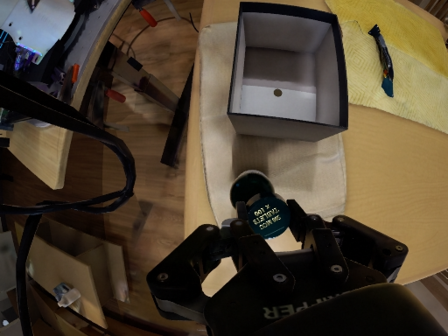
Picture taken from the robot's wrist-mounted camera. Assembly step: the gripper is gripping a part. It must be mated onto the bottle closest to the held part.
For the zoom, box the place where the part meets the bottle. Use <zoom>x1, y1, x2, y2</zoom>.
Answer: <zoom>210, 150, 320, 260</zoom>
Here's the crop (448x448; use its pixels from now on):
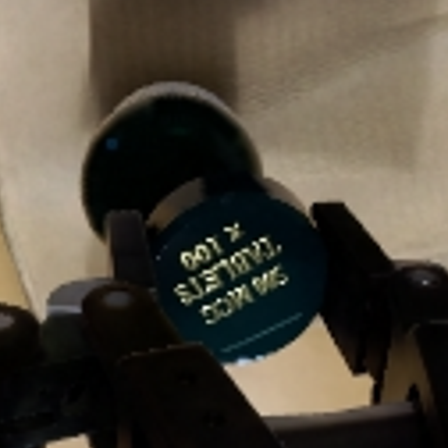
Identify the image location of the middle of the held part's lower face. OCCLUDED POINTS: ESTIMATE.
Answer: x=227, y=256
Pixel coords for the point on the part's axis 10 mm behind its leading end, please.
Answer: x=234, y=277
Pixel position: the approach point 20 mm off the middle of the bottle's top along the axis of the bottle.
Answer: x=172, y=219
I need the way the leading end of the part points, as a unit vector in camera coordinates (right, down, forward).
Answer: [0.05, -0.22, 0.97]
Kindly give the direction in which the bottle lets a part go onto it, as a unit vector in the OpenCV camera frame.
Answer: [0.14, -0.02, 0.99]
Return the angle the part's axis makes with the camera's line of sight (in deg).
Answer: 28 degrees
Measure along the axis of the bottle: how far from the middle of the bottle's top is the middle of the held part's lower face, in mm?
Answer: Hard to tell from nearly end-on: about 11 to 31 mm. A side view would settle it.
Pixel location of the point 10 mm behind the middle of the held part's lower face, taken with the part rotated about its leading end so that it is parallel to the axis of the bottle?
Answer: x=230, y=268
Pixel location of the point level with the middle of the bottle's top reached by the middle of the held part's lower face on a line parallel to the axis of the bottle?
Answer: x=222, y=239
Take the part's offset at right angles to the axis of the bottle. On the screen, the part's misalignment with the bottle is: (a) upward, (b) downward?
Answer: (b) downward
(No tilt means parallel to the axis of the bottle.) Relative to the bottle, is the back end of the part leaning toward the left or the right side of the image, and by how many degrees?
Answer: Toward the right side, 5 degrees
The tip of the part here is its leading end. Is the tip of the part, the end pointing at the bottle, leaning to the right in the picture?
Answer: No
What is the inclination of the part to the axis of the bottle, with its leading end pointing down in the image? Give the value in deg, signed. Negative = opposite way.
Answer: -12
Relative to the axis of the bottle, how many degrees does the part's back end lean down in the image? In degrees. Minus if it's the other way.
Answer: +12
